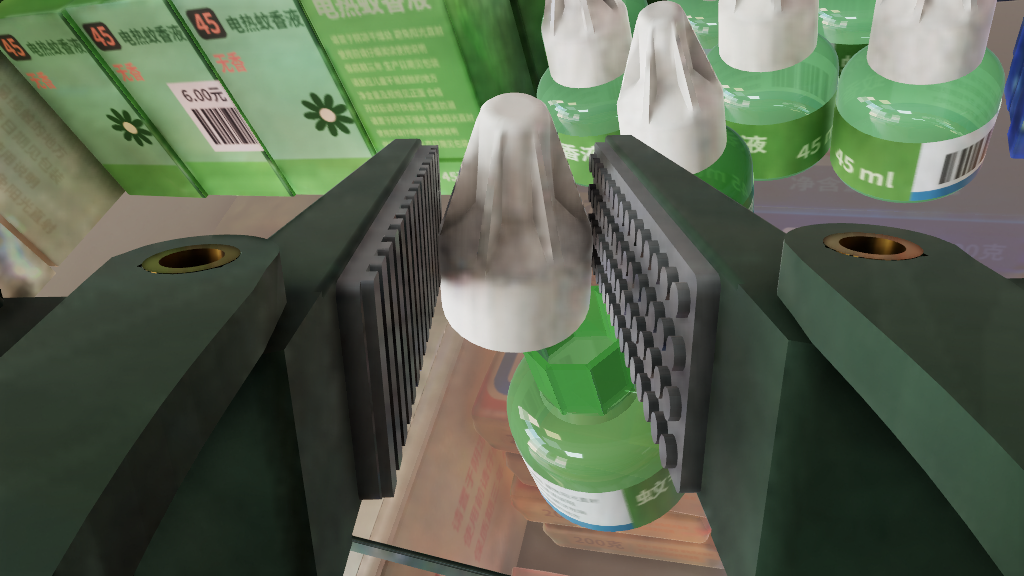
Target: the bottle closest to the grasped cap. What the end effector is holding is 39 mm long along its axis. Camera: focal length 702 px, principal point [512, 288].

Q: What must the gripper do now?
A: Swing the grasped cap's back end 15 deg left, pivoting on its leading end. Shift the grasped cap 8 mm right and 2 mm toward the camera. Then guide it straight on.
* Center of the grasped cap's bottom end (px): [515, 297]
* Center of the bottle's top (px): [572, 326]
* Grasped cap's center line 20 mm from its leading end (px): [515, 211]
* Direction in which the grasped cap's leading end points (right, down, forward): [0.01, 0.72, 0.70]
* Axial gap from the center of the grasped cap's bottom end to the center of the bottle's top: 11 mm
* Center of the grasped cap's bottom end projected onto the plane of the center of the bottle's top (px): [529, 333]
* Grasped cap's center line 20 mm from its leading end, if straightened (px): [485, 220]
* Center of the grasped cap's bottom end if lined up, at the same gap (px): [561, 289]
